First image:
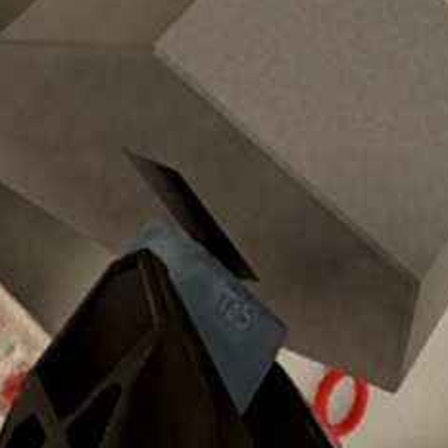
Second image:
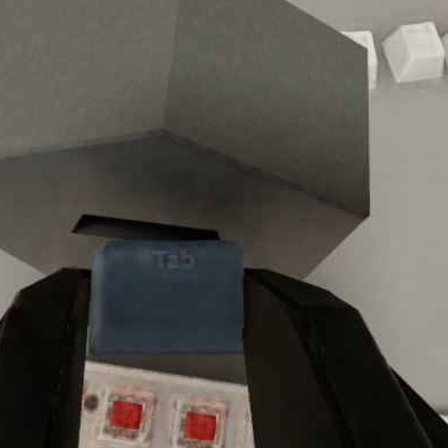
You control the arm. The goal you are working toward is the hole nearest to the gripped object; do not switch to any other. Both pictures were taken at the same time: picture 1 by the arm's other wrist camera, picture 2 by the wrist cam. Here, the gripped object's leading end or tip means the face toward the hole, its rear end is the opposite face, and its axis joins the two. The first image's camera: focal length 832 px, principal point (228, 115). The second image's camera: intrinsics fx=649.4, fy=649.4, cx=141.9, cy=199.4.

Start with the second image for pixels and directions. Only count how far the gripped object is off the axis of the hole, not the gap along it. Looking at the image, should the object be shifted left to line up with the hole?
Yes

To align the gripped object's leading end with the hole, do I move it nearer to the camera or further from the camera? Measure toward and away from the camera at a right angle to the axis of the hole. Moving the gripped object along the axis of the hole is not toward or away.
further

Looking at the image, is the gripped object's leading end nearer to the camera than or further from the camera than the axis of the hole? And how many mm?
nearer, 8.9 mm

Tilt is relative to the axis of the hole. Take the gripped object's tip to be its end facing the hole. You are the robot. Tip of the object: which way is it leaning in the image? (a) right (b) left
b

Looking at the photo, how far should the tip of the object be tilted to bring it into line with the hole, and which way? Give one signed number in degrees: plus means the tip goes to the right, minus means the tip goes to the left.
8°

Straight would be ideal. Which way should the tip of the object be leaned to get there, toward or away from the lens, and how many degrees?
Away from the lens, 4°

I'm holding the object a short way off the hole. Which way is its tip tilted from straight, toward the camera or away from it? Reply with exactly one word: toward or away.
toward
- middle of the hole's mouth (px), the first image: (196, 222)
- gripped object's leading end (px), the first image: (232, 276)
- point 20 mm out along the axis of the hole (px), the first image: (107, 331)
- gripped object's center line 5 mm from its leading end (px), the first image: (212, 307)
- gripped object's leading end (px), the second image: (171, 242)
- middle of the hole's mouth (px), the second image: (148, 232)
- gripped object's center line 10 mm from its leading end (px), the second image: (172, 301)
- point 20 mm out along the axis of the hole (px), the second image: (135, 340)
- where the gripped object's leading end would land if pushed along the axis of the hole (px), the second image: (173, 218)
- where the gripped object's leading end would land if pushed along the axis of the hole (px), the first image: (250, 252)

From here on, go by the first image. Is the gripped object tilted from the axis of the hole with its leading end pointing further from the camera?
no

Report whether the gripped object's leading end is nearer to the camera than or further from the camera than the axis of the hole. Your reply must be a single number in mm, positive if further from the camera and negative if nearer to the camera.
-4.6

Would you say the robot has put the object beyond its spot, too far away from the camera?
No
